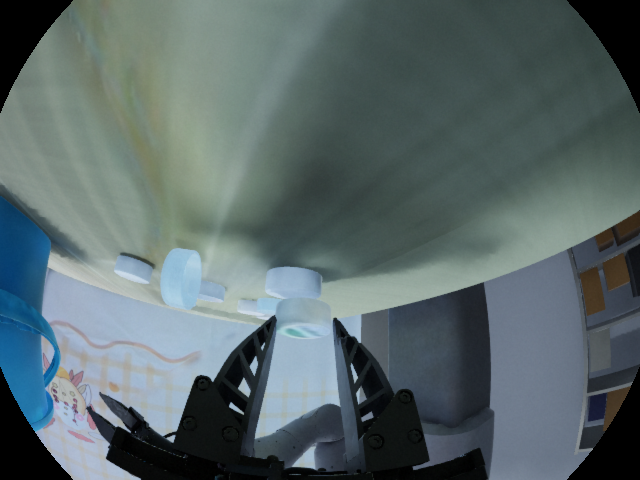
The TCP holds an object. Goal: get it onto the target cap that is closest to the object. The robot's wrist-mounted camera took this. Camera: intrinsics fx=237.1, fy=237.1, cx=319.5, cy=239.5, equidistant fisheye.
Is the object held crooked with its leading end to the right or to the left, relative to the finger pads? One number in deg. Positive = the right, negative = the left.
-0.9
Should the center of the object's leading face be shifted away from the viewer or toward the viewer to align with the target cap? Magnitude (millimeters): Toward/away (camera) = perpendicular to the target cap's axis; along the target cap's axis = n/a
Unclear from this view: probably between 11.0 mm toward and 2.0 mm away. I'd look again from closer, or from another side.
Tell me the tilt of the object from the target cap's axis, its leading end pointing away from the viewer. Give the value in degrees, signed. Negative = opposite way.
13.7
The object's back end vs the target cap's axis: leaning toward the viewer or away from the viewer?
Toward
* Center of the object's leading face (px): [303, 308]
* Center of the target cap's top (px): [292, 295]
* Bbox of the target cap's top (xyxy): [265, 288, 320, 300]
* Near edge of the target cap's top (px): [292, 289]
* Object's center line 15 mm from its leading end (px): [302, 332]
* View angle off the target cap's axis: 78.4°
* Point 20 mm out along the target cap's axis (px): [290, 328]
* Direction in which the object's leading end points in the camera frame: [0.02, -0.78, 0.63]
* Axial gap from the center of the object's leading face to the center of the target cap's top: 7.6 mm
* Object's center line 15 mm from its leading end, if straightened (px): [302, 333]
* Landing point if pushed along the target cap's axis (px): [304, 296]
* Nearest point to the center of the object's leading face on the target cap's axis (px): [292, 307]
